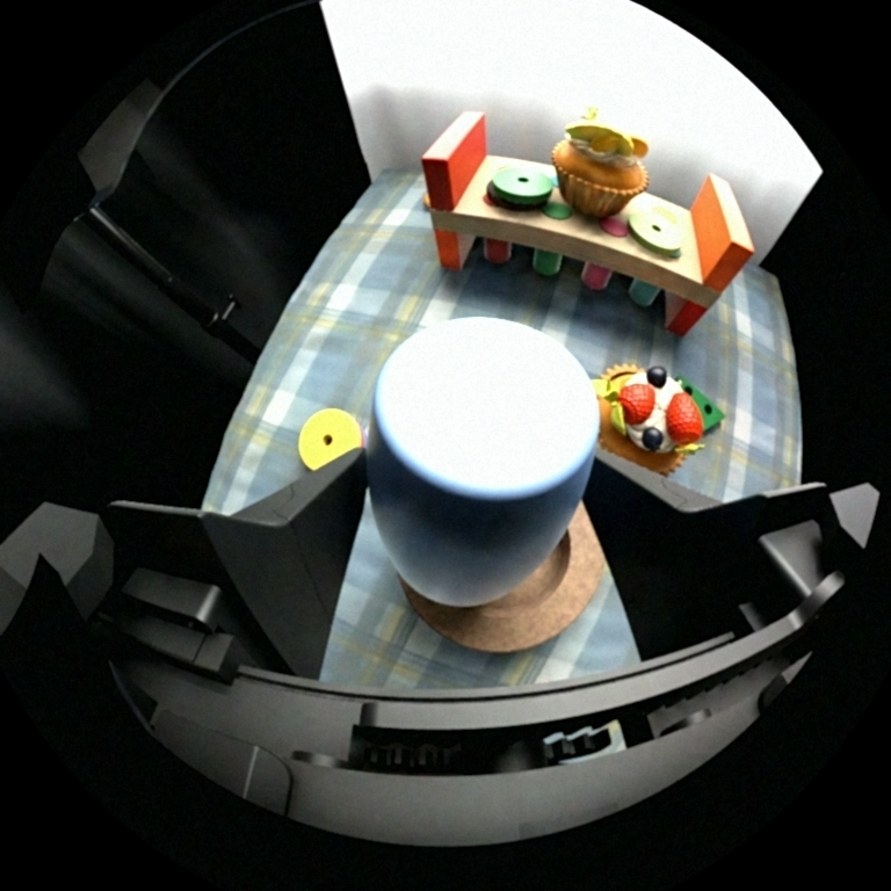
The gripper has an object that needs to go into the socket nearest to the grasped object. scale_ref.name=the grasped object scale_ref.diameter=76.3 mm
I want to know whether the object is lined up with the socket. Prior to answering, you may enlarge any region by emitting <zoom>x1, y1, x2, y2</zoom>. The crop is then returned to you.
<zoom>260, 300, 650, 690</zoom>
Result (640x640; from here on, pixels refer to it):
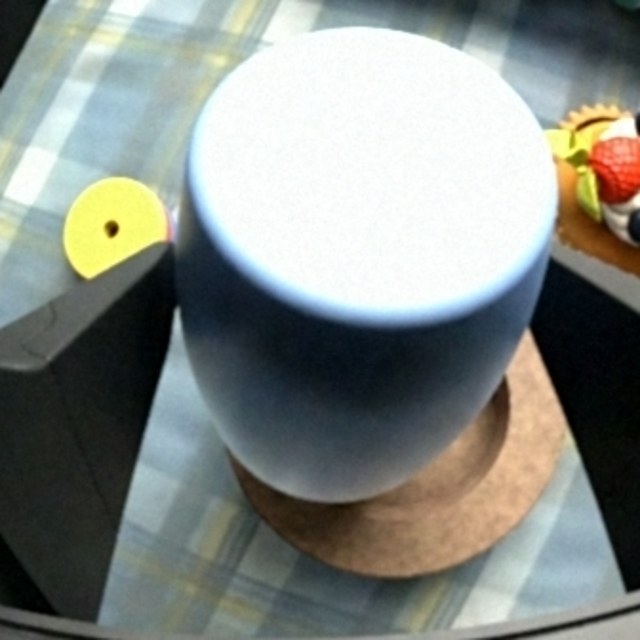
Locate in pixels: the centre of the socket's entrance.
(398, 409)
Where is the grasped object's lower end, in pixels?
(334, 375)
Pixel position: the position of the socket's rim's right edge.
(510, 404)
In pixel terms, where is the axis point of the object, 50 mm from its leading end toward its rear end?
(348, 308)
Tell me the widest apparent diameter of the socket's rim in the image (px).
229 px
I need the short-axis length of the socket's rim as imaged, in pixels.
222 px
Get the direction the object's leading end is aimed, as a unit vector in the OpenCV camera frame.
[-0.01, 0.51, 0.86]
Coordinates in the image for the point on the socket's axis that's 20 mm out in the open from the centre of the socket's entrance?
(402, 413)
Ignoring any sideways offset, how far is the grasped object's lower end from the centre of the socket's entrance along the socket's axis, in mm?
Unclear when looking along the axis: probably 16 to 37 mm. A side view would help.
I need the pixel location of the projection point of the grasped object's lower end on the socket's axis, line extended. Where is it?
(402, 413)
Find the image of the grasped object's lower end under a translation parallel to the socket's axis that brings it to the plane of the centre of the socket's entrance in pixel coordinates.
(338, 375)
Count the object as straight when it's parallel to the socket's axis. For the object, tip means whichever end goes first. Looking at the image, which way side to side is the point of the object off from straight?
Left
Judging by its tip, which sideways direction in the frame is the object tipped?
Left
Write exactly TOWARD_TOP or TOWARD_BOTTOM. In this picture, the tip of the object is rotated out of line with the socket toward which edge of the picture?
TOWARD_BOTTOM
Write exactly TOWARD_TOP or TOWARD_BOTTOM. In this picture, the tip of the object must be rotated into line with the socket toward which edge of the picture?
TOWARD_TOP
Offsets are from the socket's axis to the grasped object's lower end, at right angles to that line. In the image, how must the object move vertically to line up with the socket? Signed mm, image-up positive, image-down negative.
-12 mm
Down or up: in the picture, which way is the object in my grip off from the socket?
up
